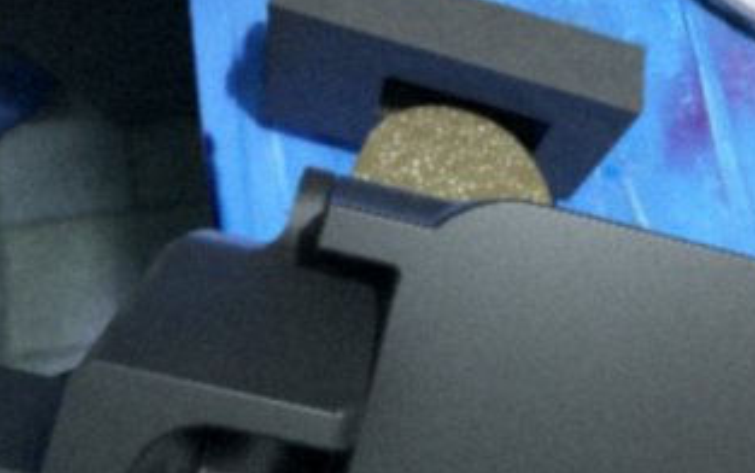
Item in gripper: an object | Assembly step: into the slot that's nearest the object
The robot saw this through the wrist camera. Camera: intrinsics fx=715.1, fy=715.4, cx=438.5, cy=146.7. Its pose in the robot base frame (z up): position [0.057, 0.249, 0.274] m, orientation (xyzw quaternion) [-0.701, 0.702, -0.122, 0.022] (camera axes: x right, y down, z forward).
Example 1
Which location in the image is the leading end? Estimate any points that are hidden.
(459, 125)

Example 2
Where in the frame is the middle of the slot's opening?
(461, 118)

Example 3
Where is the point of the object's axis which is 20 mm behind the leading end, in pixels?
(449, 173)

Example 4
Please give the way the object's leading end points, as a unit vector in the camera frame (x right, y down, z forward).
[0.17, -0.78, 0.60]

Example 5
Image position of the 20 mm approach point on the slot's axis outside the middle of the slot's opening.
(451, 168)

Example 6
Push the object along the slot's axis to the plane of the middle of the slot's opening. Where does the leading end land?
(461, 115)

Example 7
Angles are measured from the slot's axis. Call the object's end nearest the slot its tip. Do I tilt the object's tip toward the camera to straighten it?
Yes.

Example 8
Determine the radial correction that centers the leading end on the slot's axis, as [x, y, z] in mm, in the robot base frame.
[-0.6, -0.2, -1.5]

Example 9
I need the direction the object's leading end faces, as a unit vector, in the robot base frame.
[0.89, -0.25, -0.39]

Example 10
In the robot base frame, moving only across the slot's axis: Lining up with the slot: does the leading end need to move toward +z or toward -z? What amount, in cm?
-z, 0.15 cm

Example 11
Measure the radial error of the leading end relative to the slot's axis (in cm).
0.16 cm
